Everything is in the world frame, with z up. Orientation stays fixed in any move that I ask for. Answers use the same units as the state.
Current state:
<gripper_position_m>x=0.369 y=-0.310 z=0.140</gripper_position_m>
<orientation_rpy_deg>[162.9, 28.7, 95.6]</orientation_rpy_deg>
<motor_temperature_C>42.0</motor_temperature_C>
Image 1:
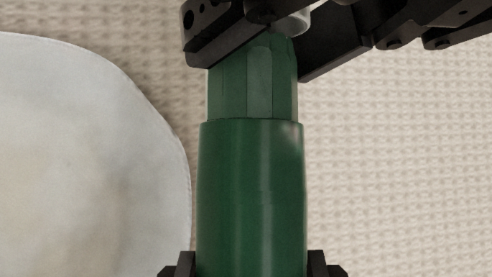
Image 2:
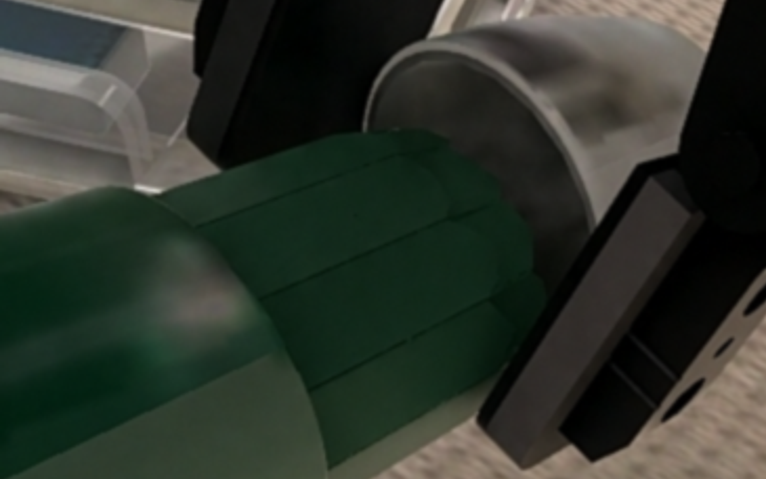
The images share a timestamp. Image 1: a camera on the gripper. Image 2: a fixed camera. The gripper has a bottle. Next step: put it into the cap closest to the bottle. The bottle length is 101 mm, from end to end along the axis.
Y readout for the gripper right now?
-0.310
